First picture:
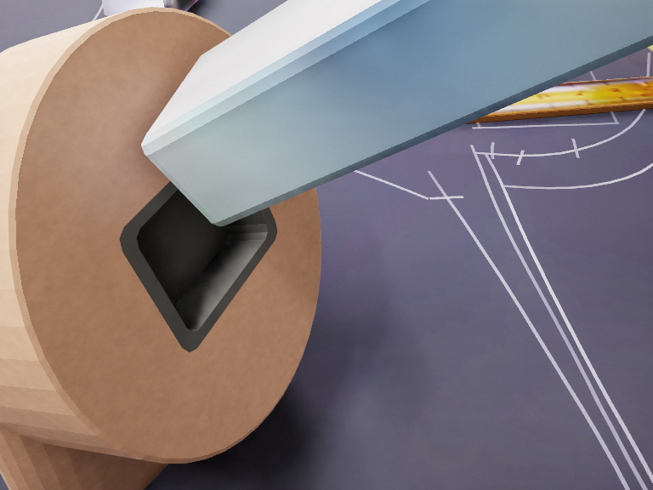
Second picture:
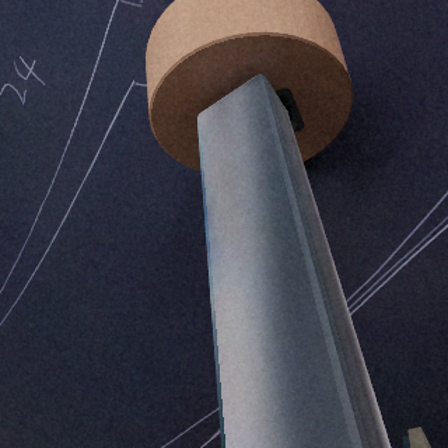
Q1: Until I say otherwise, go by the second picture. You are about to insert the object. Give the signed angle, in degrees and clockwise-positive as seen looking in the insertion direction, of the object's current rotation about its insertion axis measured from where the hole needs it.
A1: -8°
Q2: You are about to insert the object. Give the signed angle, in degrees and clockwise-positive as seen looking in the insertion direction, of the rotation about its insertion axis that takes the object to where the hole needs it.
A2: +8°
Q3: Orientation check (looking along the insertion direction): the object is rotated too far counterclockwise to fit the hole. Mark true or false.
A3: True
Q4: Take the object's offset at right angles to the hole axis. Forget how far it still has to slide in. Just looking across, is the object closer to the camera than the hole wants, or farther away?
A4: closer
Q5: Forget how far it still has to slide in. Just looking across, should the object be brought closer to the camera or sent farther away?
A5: farther away
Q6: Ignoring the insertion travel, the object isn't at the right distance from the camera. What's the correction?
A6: Move it farther from the camera.
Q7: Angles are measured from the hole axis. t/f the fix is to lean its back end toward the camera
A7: false
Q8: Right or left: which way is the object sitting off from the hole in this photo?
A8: left
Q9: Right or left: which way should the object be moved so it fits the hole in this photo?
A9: right
